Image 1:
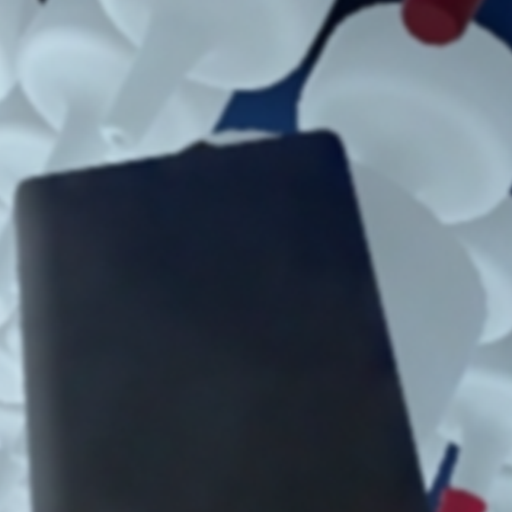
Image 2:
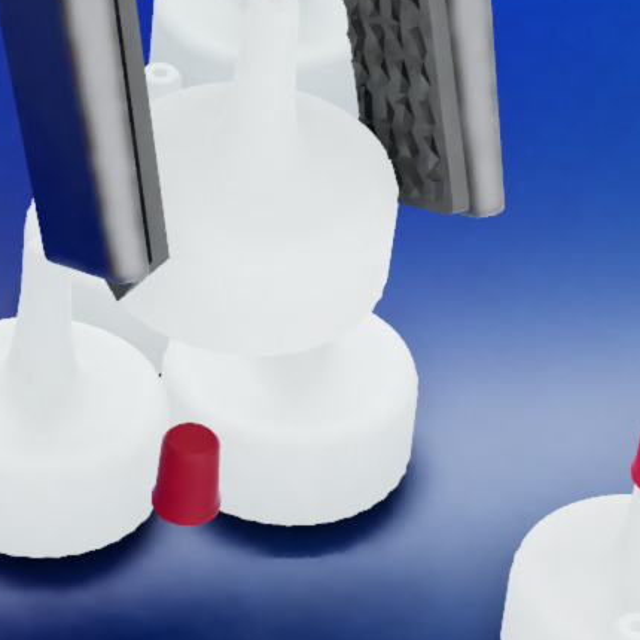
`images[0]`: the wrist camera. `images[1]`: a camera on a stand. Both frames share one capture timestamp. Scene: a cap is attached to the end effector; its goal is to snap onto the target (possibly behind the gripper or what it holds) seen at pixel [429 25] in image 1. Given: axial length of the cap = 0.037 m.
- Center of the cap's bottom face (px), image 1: [322, 252]
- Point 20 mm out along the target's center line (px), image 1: [357, 176]
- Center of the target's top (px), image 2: [191, 438]
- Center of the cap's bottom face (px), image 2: [241, 259]
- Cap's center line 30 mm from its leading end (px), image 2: [268, 52]
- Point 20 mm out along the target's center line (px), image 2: [202, 305]
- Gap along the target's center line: 26.7 mm
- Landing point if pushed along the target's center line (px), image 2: [225, 438]
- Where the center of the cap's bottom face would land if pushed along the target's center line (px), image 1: [419, 49]

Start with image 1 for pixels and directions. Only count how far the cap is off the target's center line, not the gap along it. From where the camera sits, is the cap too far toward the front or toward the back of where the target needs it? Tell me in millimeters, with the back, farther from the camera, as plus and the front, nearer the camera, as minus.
+4.0 mm

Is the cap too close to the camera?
No.

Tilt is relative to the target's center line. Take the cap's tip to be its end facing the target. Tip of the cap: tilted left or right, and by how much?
Right by 2.8°

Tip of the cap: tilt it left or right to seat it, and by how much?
Left by 2.8°

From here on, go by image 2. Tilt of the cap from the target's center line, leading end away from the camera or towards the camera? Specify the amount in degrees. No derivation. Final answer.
Away, 2.6 degrees

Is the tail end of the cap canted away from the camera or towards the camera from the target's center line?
Towards
